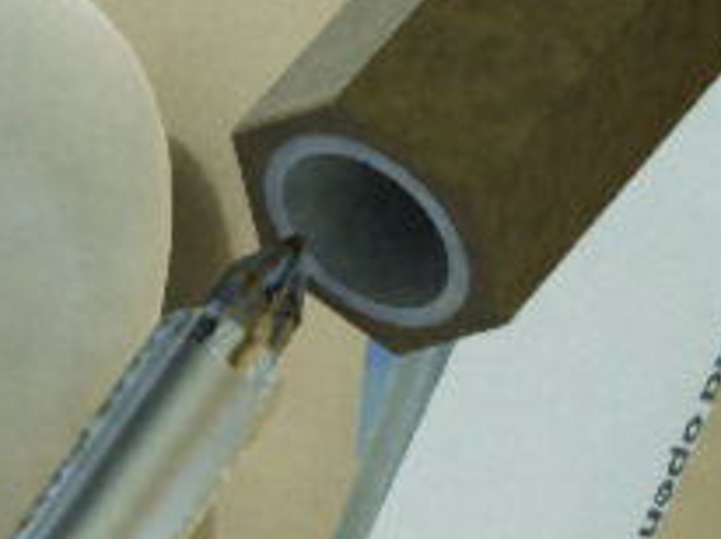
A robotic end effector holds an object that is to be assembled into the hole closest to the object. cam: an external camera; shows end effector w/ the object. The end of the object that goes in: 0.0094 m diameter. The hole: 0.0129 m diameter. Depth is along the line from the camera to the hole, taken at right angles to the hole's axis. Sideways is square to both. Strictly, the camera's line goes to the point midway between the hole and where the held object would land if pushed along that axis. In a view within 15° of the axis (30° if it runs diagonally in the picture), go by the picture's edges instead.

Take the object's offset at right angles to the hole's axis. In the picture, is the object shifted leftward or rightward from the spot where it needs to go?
It's shifted leftward.

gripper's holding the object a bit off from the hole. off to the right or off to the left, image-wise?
to the left

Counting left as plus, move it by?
-2.7 mm

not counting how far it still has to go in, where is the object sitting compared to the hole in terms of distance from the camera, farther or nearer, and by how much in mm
nearer, 2.5 mm

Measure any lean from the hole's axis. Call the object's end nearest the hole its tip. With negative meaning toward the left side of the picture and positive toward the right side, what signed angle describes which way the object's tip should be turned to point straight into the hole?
+6°
